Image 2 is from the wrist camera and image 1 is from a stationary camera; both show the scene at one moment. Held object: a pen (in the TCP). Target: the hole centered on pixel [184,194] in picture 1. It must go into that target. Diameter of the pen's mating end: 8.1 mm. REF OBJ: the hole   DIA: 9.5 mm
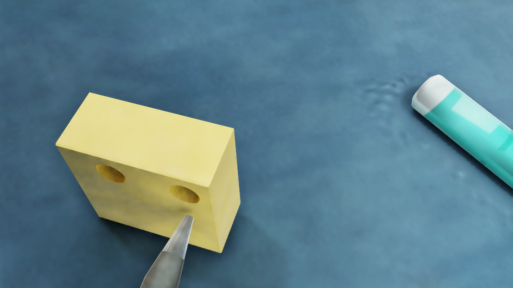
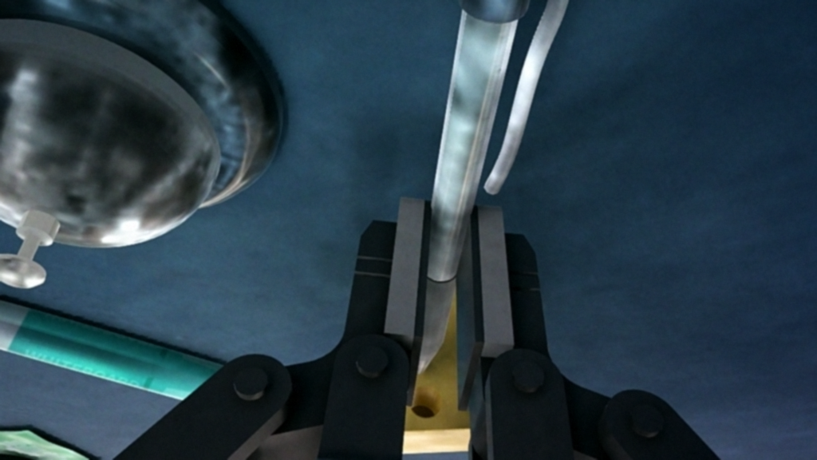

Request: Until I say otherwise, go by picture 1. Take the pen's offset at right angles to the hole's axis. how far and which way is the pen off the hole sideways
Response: 4.0 mm right
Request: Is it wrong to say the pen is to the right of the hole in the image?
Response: No
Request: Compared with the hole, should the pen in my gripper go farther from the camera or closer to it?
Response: It should go closer to the camera.
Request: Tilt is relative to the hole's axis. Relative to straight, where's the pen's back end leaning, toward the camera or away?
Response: It's leaning away from the camera.
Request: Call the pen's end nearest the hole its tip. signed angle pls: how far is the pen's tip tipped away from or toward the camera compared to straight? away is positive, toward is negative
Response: -2°
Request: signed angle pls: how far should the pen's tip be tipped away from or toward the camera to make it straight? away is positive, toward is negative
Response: +2°
